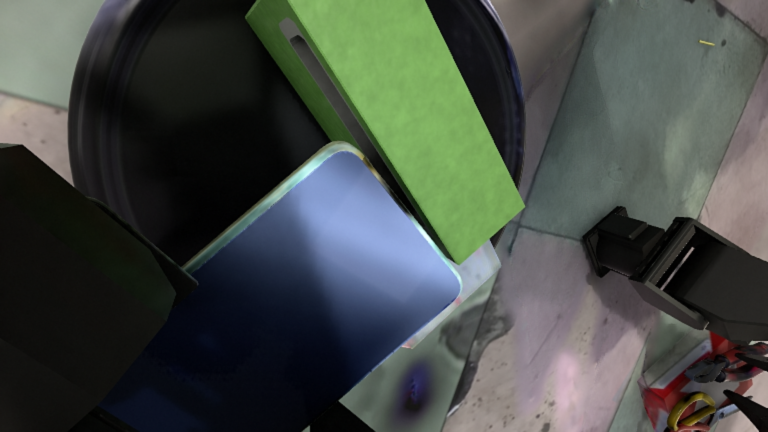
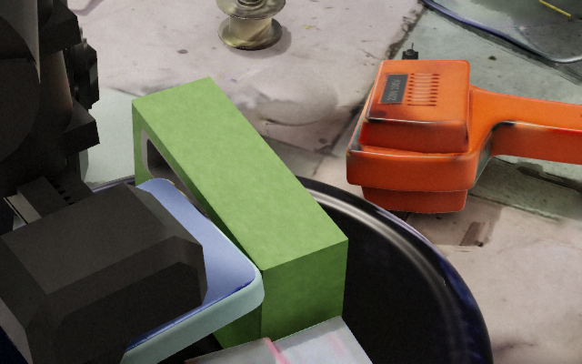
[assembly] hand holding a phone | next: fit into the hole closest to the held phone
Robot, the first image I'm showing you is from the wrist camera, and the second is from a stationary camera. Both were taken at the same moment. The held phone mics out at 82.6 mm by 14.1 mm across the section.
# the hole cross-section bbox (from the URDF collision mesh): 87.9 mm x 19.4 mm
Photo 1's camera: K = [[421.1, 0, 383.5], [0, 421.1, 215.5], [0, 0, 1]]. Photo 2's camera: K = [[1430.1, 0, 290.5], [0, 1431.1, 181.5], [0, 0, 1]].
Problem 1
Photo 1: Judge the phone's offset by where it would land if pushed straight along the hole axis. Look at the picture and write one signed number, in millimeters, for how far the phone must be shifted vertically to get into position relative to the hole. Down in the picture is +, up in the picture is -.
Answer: -34 mm
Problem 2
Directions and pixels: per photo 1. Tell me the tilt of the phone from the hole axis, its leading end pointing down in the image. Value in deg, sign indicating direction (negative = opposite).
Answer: -1
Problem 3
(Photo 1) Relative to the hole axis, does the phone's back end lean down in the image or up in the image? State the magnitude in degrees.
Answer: down, 1°
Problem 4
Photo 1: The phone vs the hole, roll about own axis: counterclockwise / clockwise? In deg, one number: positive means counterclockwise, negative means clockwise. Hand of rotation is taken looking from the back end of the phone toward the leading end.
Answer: 4
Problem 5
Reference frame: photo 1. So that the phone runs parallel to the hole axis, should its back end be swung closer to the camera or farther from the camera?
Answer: closer
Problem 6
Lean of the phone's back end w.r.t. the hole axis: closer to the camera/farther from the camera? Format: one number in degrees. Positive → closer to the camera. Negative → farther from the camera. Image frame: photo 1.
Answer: -8
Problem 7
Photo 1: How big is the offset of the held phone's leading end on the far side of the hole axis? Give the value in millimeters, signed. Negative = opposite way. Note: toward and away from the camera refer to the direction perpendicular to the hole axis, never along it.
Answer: -1
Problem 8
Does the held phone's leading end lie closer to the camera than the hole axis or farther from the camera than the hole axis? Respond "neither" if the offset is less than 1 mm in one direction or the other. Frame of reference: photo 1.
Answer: neither
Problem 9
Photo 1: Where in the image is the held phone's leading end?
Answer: [410, 214]
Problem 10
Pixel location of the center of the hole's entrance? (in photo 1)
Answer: [362, 141]
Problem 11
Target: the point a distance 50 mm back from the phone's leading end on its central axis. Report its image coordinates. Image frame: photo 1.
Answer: [313, 297]
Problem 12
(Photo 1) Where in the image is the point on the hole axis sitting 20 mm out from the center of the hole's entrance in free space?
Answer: [322, 172]
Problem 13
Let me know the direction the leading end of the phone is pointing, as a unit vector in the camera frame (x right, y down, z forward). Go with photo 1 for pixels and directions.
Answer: [0.76, -0.65, 0.01]
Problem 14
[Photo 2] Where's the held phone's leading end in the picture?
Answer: [216, 233]
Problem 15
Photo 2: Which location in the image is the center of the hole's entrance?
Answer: [191, 211]
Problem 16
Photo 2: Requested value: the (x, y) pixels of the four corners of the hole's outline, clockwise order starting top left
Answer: [146, 135], [239, 258], [239, 292], [147, 169]
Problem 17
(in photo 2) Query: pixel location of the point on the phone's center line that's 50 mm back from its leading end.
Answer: [109, 289]
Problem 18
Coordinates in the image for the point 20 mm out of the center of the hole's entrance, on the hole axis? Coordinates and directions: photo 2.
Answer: [148, 225]
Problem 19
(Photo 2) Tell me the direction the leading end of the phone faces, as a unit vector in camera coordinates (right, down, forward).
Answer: [0.83, -0.43, 0.36]
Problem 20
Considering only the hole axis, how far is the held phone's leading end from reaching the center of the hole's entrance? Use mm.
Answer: 4 mm
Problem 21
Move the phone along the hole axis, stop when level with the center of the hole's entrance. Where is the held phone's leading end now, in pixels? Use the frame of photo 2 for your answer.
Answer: [224, 230]
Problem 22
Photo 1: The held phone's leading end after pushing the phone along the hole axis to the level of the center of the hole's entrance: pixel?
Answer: [417, 208]
